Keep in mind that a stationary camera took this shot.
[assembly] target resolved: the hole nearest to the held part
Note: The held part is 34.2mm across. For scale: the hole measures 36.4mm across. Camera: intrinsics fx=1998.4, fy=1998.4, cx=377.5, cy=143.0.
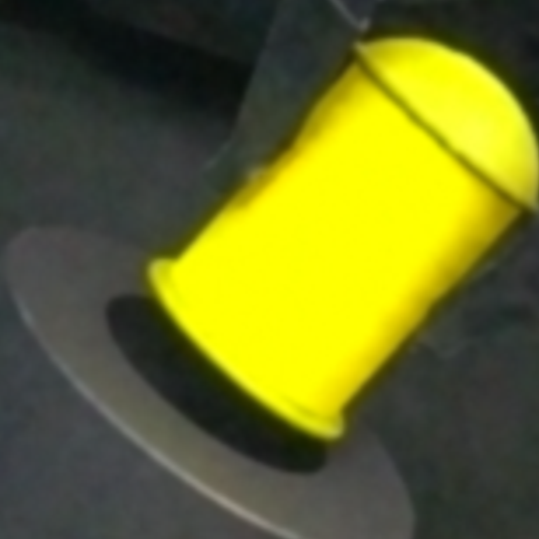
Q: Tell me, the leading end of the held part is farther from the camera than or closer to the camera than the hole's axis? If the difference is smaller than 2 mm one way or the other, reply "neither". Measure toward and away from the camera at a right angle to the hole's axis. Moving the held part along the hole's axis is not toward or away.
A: neither

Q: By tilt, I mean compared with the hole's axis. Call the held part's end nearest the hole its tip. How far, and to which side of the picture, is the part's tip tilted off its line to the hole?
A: 5° to the left

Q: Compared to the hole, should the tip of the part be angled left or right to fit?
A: Right.

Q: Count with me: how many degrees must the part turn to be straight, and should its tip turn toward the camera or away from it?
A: 6 degrees, away from the camera.

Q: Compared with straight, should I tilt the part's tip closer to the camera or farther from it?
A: Farther from the camera.

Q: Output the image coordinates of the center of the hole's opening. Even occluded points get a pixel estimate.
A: [217, 382]

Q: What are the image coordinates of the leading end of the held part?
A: [242, 352]

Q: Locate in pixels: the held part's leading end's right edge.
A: [337, 438]

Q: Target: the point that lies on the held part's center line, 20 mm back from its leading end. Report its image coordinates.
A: [341, 243]

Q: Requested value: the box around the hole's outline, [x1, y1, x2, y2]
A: [105, 294, 326, 474]

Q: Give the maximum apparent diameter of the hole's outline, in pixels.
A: 270

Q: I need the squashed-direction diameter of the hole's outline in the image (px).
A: 90

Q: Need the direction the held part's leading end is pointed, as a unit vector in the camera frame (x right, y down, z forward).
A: [-0.67, 0.74, 0.09]

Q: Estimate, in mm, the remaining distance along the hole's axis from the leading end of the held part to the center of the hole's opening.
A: 5.5 mm

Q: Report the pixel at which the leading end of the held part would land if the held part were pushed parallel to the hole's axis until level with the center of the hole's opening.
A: [218, 383]
